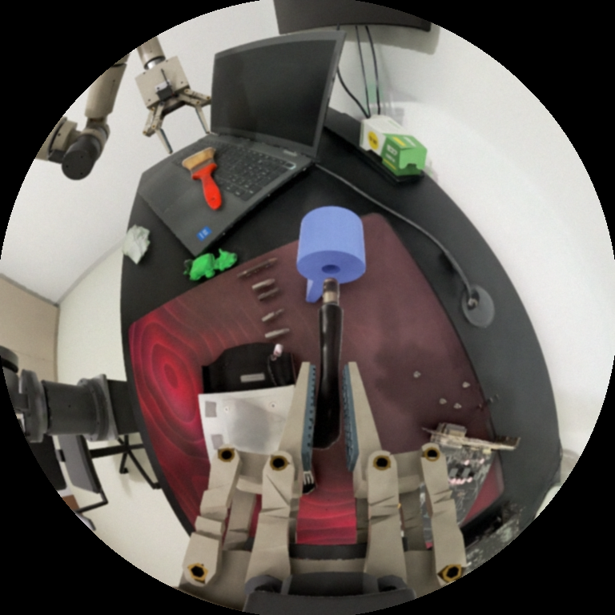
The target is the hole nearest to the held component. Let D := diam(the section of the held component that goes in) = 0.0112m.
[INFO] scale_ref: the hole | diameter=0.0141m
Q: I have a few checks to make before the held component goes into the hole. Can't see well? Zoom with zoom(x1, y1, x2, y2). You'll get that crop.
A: zoom(280, 260, 380, 360)
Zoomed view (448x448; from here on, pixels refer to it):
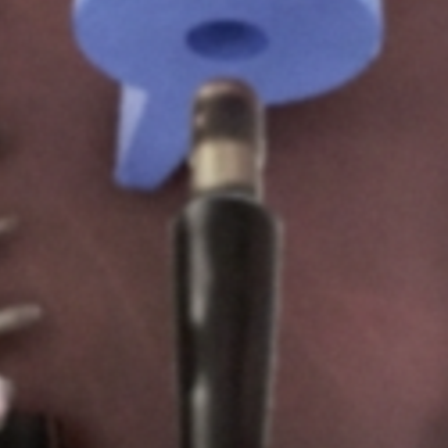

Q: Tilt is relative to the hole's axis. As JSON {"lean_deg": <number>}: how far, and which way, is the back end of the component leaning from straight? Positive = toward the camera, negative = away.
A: {"lean_deg": 10}

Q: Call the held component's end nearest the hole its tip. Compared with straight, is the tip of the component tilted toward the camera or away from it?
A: The tip is tilted 10° away from the camera.

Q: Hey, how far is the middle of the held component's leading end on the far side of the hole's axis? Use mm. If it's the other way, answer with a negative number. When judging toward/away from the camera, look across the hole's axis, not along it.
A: -3.9
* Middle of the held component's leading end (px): (226, 94)
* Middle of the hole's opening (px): (227, 41)
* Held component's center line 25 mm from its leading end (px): (224, 235)
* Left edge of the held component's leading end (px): (193, 93)
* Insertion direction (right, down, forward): [0.07, -0.95, 0.32]
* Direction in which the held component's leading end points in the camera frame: [0.07, -0.88, 0.47]
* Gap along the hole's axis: 11.7 mm
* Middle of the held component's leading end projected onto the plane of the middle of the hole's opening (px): (228, 29)
